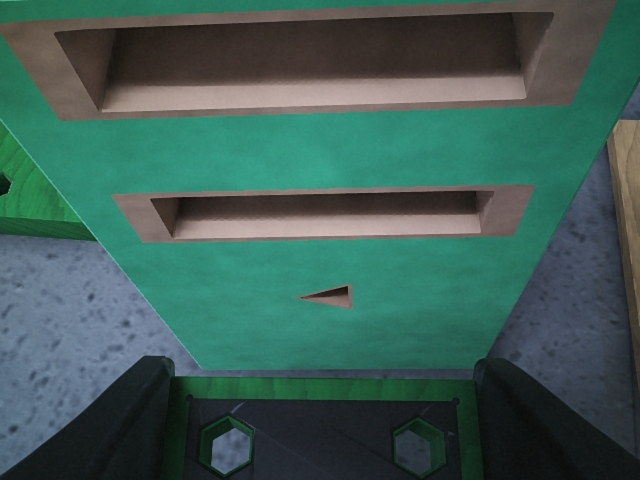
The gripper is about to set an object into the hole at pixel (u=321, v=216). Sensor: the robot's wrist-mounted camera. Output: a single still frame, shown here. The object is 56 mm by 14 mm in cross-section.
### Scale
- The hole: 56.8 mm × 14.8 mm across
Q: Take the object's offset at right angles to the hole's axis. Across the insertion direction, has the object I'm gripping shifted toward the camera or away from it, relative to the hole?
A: It has shifted away from the camera.
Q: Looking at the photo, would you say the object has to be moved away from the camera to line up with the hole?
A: No
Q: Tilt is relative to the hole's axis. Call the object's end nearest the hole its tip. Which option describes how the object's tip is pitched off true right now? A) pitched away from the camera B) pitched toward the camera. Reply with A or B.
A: B
